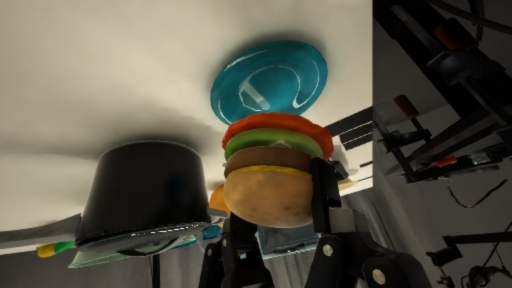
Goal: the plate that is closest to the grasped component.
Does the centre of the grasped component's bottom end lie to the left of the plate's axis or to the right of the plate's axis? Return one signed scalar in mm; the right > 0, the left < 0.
-0.9
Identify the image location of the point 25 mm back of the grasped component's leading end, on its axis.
[277, 164]
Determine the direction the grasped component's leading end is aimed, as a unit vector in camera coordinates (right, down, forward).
[0.12, -0.86, 0.50]
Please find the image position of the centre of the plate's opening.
[269, 100]
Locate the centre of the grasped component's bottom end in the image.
[279, 135]
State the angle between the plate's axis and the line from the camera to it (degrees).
52.5
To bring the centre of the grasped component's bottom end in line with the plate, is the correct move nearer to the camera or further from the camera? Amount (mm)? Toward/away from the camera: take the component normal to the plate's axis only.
0.9 mm nearer
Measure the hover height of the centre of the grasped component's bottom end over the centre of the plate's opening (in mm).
35.0
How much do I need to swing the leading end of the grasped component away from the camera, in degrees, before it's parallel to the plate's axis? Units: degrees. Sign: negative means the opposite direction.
-9.3
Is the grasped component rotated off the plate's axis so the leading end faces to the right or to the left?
right
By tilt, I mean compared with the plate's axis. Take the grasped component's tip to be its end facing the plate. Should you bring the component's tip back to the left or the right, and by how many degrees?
The left, 18.3°
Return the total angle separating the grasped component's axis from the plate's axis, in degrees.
20.5
